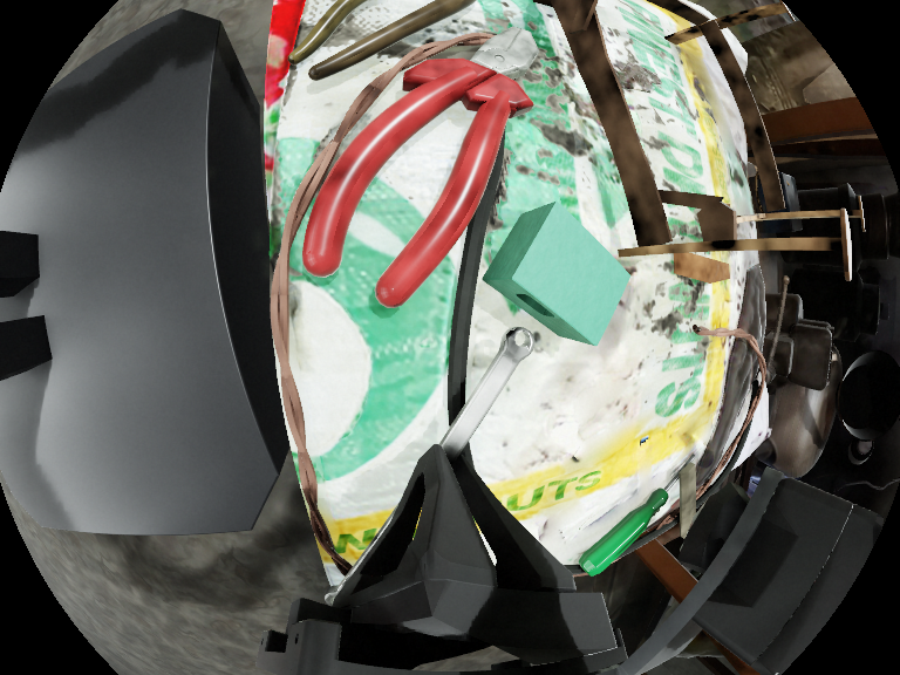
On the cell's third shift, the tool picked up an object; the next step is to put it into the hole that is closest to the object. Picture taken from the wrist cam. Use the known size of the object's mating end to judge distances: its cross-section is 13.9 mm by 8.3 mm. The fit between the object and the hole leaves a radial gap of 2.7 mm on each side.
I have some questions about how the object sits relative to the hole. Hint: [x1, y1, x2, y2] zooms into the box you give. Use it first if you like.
[440, 270, 640, 470]
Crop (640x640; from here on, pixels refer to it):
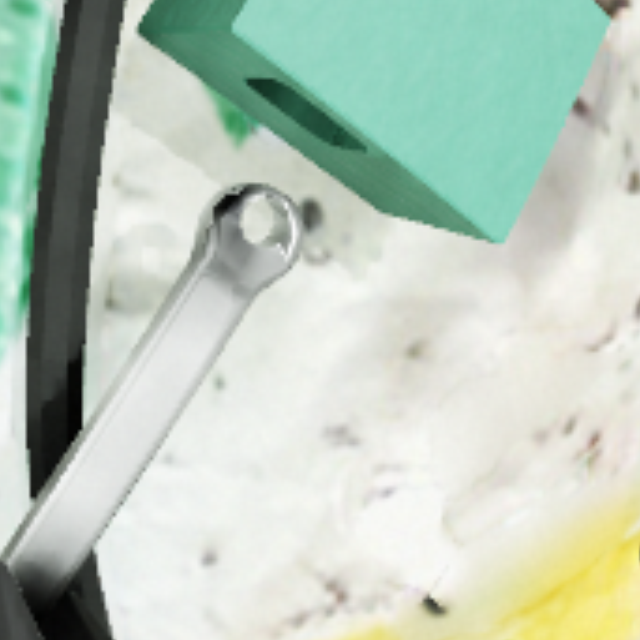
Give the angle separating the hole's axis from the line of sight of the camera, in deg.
77°
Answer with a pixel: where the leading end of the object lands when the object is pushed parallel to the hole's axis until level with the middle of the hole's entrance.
(322, 110)
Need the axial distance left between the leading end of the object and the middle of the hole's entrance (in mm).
12.9 mm
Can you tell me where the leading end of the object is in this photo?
(276, 190)
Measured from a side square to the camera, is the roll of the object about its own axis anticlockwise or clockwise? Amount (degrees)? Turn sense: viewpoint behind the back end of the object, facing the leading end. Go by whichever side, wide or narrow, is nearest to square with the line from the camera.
Clockwise, 15°
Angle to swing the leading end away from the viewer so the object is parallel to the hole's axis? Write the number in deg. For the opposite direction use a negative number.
2
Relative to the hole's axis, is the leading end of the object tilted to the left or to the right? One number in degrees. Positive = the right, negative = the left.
1
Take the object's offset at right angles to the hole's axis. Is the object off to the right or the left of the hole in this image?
The right
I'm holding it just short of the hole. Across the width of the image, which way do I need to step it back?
To the left.
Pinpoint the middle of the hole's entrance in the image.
(305, 114)
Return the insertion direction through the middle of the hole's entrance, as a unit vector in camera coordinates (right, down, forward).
[0.52, -0.86, 0.02]
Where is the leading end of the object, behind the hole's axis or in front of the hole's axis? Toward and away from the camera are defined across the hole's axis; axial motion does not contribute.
In front
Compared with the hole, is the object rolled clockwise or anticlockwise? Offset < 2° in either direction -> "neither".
Anticlockwise
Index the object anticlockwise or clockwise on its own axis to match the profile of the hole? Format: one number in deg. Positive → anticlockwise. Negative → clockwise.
-15
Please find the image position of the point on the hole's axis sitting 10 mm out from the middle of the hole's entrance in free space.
(271, 173)
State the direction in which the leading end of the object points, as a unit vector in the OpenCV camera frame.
[0.53, -0.85, -0.02]
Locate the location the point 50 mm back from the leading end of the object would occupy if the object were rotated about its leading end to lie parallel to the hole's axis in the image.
(86, 503)
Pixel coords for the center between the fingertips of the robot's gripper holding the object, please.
(6, 599)
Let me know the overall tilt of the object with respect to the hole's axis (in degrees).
2°
